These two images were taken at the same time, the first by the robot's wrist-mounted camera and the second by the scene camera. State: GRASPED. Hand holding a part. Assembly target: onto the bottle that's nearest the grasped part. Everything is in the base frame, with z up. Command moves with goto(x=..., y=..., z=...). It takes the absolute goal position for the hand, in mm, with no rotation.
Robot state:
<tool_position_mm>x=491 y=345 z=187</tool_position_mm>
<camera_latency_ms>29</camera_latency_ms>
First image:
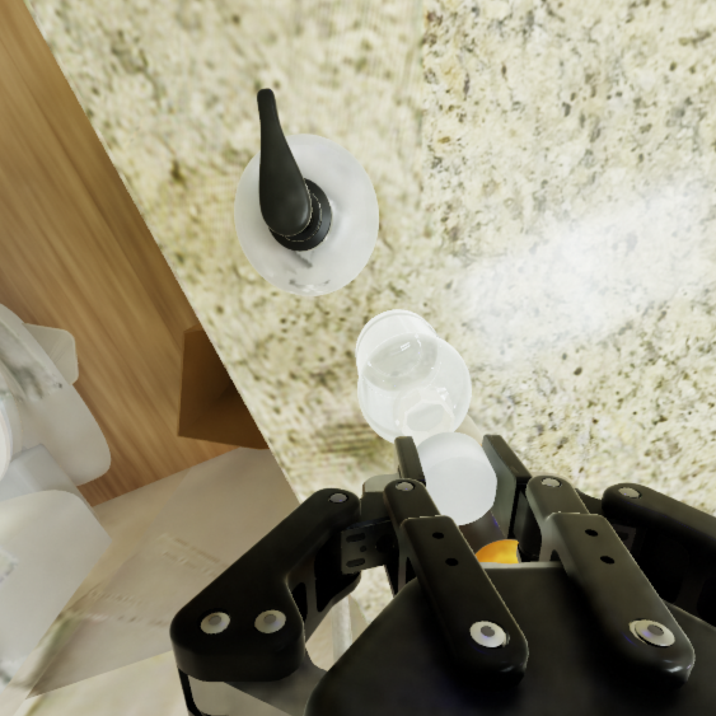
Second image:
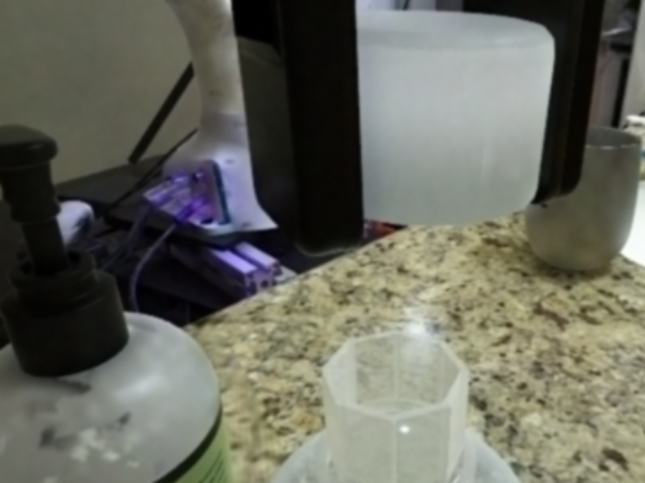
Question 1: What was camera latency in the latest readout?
29 ms

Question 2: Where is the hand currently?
x=491 y=345 z=187

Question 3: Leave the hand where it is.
goto(x=491, y=345, z=187)

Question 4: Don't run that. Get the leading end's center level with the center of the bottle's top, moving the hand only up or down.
goto(x=491, y=345, z=154)
